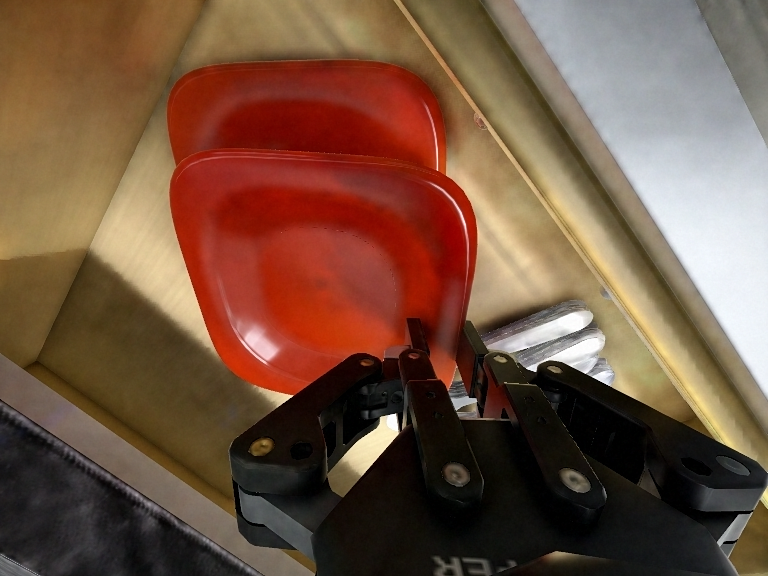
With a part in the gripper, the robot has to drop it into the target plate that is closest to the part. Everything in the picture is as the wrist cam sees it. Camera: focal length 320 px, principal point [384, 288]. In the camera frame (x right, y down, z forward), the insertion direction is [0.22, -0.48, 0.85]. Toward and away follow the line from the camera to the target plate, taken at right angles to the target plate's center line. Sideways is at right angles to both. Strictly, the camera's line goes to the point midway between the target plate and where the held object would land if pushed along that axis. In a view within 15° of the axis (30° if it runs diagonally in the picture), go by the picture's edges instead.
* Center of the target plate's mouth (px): [303, 225]
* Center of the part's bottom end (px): [327, 293]
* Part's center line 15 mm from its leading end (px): [317, 308]
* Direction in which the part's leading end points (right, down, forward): [0.20, -0.50, 0.84]
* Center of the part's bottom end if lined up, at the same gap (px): [285, 238]
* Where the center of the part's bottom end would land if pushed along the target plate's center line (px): [340, 276]

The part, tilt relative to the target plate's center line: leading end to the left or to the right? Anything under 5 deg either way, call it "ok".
ok

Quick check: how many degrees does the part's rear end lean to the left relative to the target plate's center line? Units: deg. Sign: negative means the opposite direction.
-1

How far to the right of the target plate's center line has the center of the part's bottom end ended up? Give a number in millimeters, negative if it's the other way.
+36.6

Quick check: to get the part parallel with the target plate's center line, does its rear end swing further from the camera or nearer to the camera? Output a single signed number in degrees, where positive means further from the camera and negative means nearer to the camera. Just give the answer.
0

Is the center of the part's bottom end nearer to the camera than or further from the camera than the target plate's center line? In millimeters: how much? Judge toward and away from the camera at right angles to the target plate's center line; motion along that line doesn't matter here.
Further, 7.5 mm
